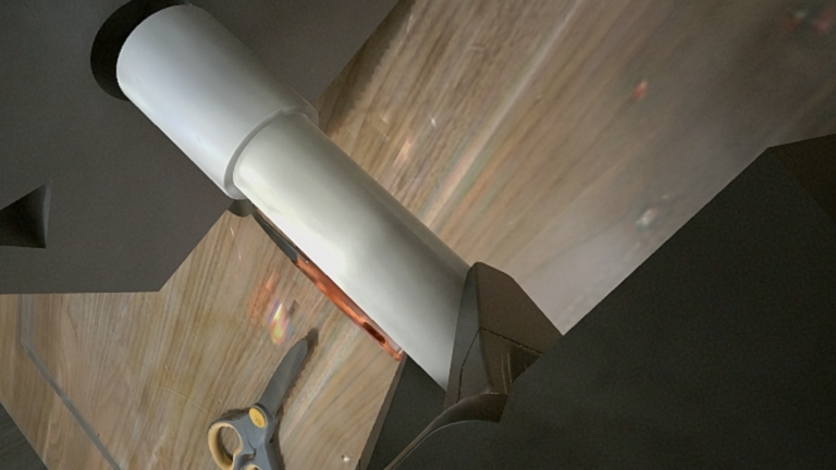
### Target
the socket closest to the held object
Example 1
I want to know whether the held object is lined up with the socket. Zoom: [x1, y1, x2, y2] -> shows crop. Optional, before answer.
[0, 0, 450, 450]
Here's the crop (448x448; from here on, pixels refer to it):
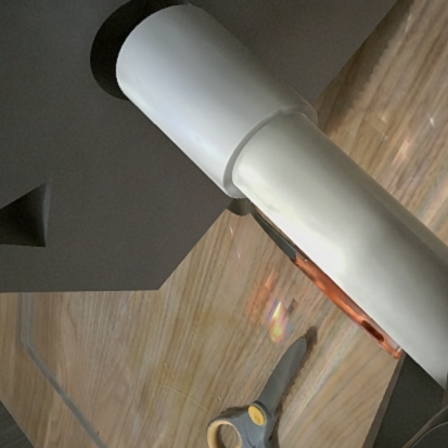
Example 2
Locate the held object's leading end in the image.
(170, 56)
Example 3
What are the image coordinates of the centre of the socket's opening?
(151, 50)
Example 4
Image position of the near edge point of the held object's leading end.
(137, 24)
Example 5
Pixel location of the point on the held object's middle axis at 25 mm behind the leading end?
(227, 109)
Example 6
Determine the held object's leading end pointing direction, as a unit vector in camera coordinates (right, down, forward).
[-0.72, -0.66, 0.18]
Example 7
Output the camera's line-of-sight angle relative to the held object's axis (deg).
50.9
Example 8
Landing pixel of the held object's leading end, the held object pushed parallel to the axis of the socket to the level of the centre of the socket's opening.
(157, 44)
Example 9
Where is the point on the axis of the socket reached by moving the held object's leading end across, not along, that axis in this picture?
(164, 62)
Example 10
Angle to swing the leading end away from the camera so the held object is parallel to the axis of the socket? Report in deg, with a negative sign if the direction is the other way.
3.5
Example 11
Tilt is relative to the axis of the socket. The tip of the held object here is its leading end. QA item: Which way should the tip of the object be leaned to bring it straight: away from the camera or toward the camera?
The tip should be leaned 3.5° away from the camera.
